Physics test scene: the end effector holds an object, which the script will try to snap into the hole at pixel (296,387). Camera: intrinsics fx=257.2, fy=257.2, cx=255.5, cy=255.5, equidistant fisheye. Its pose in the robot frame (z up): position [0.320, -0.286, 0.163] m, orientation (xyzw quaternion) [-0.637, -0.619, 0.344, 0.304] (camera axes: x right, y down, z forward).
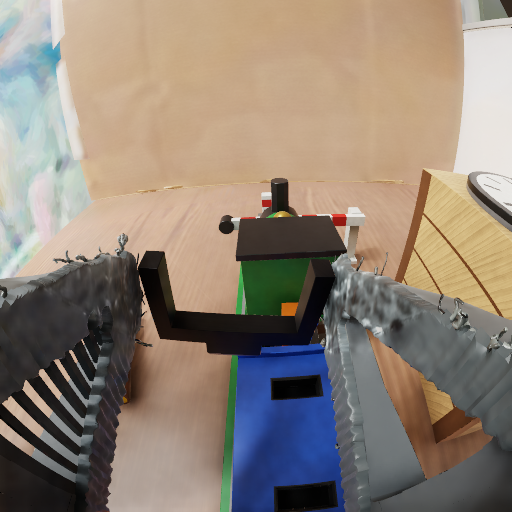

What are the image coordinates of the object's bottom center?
(234, 348)
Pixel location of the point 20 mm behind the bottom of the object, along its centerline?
(234, 317)
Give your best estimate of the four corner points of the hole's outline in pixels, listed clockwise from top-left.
(272, 379), (318, 376), (321, 394), (273, 398)
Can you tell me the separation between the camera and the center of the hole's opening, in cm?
12.5 cm
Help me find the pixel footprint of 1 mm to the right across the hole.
2.1
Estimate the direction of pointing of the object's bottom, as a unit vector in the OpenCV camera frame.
[-0.08, 0.79, 0.61]
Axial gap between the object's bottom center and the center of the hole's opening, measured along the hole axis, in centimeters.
2.9 cm
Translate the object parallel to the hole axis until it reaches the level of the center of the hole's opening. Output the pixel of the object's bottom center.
(241, 381)
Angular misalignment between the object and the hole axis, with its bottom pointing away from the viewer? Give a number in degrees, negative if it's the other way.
3
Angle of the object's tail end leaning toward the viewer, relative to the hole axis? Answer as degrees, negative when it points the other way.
3
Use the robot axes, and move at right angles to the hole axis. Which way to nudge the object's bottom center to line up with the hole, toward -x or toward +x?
+x
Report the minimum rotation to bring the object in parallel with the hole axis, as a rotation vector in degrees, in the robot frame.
[8, -2, 0]
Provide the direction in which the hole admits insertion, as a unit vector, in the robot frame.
[0.00, 0.00, -1.00]
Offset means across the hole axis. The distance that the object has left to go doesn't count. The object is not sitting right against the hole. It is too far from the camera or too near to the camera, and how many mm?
Too far from the camera, by 5 mm.
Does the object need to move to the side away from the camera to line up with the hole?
No
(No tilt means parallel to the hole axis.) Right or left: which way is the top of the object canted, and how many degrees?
Right, 8 degrees
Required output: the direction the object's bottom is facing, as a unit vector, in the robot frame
[-0.04, -0.14, -0.99]
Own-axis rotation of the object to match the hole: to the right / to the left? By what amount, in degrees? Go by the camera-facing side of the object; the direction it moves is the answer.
Left, 1°
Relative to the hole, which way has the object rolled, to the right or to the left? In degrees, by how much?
Right, 1°
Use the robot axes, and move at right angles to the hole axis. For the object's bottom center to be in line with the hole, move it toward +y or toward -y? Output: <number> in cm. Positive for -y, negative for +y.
-2.6
